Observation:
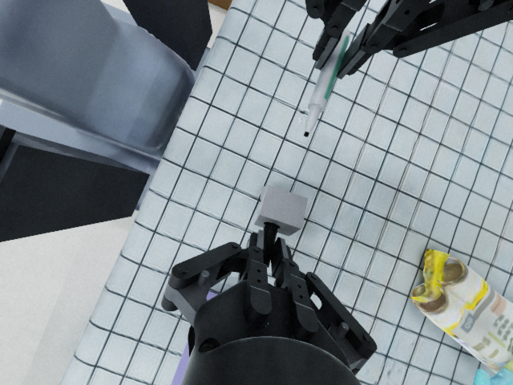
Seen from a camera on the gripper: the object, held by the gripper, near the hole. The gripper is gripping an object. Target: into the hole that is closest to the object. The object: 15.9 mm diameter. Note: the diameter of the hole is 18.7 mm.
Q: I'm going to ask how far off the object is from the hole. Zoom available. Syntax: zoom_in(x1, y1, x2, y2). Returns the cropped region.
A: zoom_in(220, 190, 320, 290)
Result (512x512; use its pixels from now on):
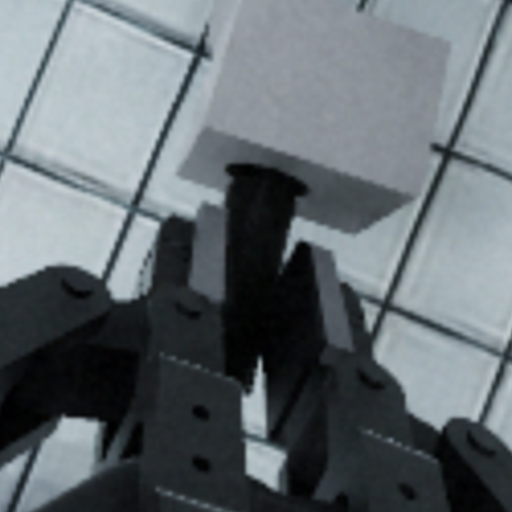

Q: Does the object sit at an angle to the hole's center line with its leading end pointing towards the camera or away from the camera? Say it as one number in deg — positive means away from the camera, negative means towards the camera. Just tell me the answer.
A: 12.1

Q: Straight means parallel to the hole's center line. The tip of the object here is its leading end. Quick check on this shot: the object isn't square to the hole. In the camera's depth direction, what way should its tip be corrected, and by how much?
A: Toward the camera, 12.1°

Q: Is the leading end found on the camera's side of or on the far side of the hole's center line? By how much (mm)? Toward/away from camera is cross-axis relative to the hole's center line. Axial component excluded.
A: Unclear from this view: somewhere between 2.0 mm to the far side and 15.0 mm to the far side. A closer look or another angle would help.

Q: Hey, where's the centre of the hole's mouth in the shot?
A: (267,180)

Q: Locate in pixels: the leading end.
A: (261,196)

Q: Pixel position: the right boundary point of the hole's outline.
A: (309,192)

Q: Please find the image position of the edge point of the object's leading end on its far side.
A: (257,212)

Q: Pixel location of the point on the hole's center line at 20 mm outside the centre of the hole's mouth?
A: (242,271)

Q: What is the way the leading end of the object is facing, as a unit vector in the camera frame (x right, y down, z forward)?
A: [0.27, -0.76, 0.60]

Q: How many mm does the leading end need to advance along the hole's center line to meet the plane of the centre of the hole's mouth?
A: 1.9 mm

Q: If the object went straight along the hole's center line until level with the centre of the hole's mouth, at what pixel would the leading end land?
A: (264,187)

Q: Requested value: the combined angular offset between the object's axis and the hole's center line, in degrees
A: 12.1
